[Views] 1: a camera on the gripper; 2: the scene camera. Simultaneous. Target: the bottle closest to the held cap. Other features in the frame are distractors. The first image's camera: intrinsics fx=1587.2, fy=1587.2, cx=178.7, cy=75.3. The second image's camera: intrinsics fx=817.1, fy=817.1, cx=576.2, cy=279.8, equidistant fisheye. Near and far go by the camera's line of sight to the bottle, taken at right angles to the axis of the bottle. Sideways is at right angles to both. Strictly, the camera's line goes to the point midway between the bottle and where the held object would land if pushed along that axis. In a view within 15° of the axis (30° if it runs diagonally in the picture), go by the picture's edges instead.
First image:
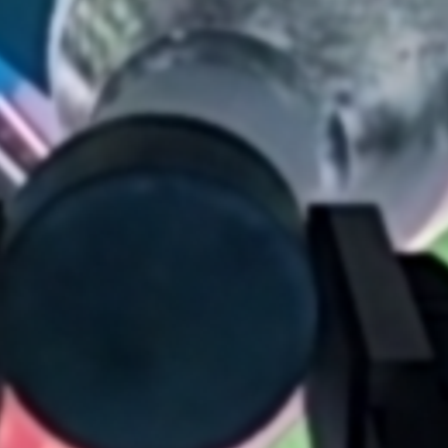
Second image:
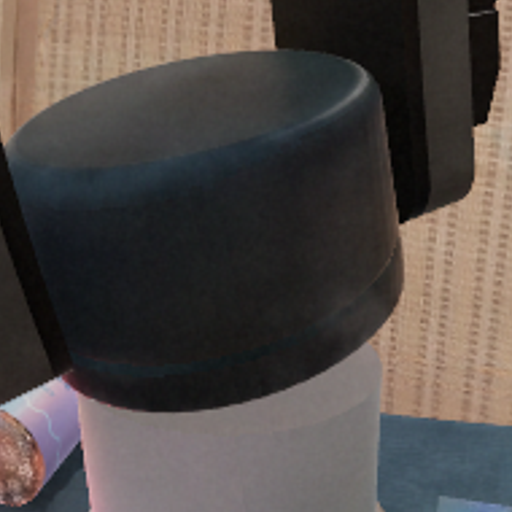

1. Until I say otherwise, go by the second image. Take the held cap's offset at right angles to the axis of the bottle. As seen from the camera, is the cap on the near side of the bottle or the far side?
far

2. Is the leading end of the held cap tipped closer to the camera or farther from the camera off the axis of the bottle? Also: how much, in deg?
Farther, 10 degrees

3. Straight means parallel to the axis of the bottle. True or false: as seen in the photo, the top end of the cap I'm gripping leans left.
True
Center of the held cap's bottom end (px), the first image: (155, 257)
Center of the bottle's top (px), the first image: (170, 226)
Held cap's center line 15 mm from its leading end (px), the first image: (153, 317)
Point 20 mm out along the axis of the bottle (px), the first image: (112, 308)
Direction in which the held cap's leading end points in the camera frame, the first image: [0.00, -0.26, 0.97]
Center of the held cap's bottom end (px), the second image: (223, 298)
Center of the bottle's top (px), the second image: (228, 357)
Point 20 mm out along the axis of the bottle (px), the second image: (236, 122)
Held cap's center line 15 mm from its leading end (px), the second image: (188, 131)
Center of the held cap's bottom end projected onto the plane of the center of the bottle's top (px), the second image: (223, 350)
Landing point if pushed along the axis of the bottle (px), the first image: (168, 239)

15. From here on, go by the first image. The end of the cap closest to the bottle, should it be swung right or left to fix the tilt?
It should be swung right.

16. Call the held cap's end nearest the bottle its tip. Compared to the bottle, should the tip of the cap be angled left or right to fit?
Right.
